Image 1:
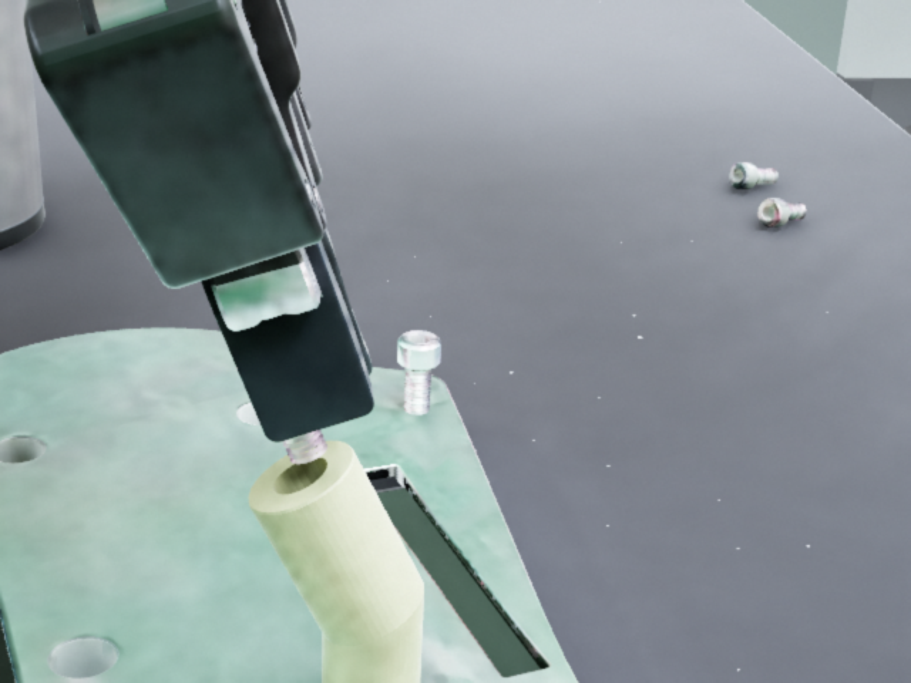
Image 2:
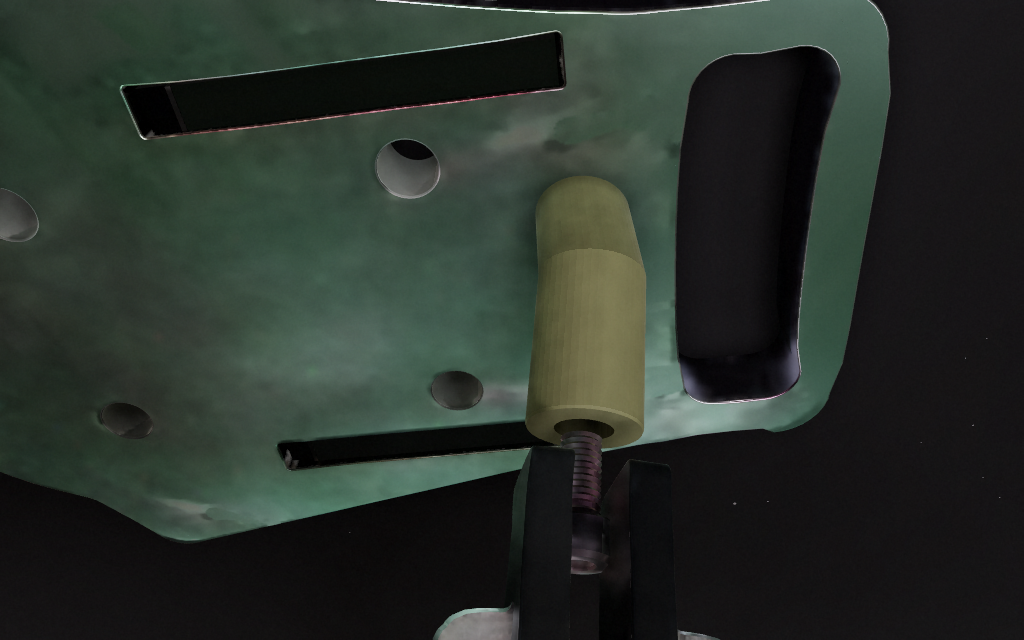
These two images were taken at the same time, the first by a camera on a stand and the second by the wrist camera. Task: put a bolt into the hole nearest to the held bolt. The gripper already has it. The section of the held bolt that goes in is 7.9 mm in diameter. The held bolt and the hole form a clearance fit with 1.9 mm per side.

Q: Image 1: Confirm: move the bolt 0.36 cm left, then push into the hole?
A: No. Tilt the bolt's rear end 5° left, pivoting on its leading end. Then make that move, and guide it straight in.
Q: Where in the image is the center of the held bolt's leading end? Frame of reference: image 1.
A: (308, 452)
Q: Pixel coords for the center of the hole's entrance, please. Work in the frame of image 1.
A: (300, 475)
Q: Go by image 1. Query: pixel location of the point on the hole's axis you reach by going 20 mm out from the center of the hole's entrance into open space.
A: (254, 393)
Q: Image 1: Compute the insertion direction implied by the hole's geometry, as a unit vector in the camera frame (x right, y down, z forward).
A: [0.39, 0.82, 0.41]
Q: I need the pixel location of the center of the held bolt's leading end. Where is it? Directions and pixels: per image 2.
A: (581, 439)
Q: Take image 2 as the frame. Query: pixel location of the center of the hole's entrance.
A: (583, 429)
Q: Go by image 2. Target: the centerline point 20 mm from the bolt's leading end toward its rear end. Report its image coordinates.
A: (577, 544)
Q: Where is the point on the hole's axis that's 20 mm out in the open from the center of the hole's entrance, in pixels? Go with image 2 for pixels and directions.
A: (578, 533)
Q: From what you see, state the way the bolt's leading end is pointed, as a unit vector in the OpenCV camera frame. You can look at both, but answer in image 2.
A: [0.08, -0.84, 0.54]
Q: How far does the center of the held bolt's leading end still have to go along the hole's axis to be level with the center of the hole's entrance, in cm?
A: 0.33 cm
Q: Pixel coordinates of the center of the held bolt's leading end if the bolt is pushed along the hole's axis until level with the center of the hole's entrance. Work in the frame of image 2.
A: (582, 423)
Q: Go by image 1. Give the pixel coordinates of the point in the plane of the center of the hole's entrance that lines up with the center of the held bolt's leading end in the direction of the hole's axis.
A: (316, 465)
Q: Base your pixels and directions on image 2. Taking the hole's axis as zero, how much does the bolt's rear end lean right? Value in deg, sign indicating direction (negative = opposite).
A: 1
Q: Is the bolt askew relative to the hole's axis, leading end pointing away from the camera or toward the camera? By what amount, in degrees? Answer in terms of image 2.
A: Away, 5°
